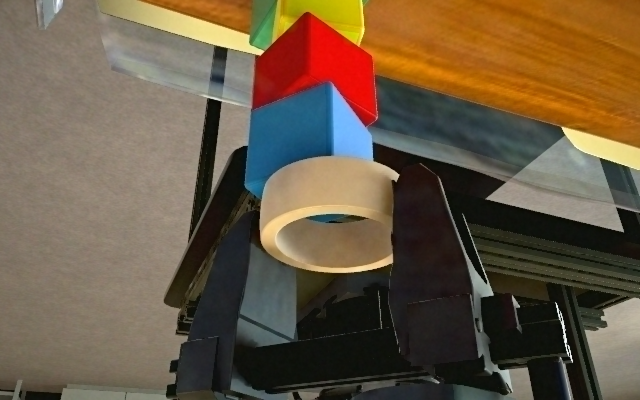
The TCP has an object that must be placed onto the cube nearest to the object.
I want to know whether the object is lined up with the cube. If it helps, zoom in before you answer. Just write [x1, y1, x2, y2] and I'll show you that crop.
[160, 10, 510, 360]
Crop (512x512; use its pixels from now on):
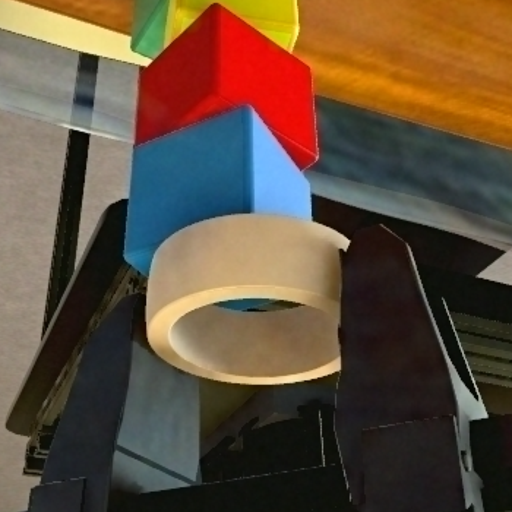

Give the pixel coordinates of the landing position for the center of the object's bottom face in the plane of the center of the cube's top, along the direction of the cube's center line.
(257, 260)

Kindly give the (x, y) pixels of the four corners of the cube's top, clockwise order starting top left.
(119, 260), (251, 218), (319, 292), (200, 324)

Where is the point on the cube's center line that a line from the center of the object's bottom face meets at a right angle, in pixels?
(223, 288)

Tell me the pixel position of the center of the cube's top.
(223, 277)

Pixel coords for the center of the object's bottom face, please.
(258, 272)

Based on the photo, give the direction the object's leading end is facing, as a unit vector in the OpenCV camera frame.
[0.01, -0.86, 0.51]

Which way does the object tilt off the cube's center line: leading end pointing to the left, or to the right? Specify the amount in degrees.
right, 0.8°

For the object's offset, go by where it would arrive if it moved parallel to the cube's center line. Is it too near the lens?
Yes

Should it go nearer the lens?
No

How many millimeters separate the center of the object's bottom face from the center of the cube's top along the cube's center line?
2.7 mm
